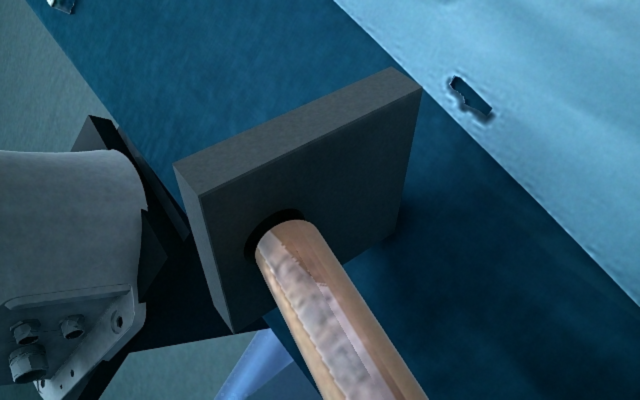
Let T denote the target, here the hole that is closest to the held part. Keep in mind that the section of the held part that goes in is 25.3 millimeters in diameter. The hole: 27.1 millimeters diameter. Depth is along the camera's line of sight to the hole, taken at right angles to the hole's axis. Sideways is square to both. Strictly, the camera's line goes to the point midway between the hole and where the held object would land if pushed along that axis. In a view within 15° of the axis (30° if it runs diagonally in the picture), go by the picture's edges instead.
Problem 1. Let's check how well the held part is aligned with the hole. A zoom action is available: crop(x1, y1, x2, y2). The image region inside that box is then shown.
crop(170, 140, 430, 400)
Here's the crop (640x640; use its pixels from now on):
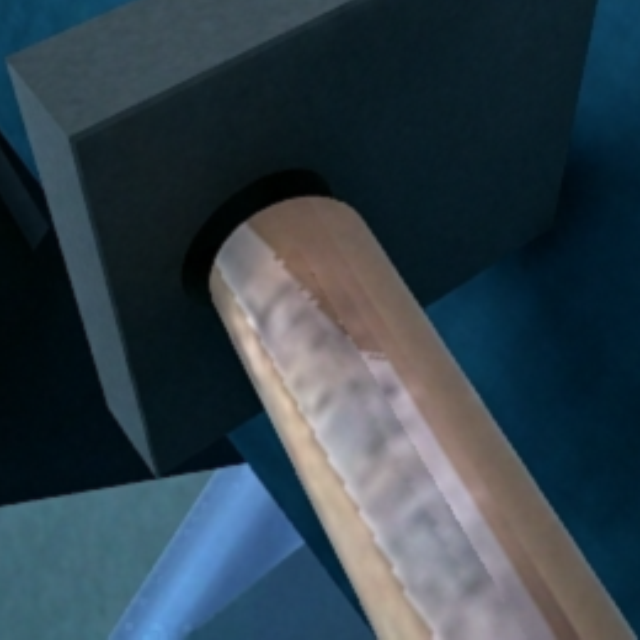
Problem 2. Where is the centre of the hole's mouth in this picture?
(259, 240)
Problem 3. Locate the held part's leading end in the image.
(284, 252)
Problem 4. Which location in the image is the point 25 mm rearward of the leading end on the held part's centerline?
(353, 375)
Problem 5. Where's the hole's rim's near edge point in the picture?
(225, 201)
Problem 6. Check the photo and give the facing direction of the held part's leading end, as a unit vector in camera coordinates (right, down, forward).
[-0.43, -0.61, 0.67]
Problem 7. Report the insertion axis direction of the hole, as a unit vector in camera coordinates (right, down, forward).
[-0.60, -0.59, 0.53]
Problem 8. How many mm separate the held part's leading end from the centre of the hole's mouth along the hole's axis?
3.5 mm
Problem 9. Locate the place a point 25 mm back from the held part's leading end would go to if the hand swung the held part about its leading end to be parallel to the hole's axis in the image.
(385, 367)
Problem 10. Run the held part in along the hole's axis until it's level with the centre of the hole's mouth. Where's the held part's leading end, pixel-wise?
(271, 238)
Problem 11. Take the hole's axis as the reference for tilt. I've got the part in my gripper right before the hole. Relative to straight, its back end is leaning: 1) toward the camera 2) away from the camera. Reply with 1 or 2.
1
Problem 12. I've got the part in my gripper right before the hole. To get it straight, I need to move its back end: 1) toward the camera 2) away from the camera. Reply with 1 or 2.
2
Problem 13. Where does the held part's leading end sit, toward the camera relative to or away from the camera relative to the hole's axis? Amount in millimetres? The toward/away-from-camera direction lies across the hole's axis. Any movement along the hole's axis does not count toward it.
1.8 mm away
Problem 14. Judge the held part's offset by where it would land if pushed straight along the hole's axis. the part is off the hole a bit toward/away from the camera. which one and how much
away, 1.8 mm
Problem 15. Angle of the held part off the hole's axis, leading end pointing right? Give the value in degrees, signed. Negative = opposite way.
9
